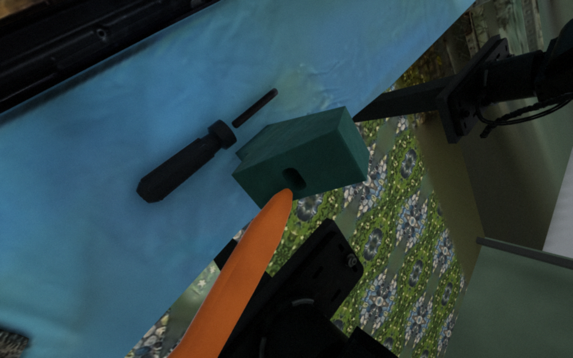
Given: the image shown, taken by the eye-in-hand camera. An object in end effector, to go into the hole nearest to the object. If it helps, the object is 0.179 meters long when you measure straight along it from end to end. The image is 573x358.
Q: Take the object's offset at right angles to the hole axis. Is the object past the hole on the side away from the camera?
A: Yes
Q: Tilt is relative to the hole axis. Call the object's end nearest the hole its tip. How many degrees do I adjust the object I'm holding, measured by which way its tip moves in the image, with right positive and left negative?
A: -3°
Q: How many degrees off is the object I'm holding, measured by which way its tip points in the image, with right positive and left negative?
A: 3°
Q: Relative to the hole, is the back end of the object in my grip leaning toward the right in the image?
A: No
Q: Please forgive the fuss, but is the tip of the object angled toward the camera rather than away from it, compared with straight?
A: Yes
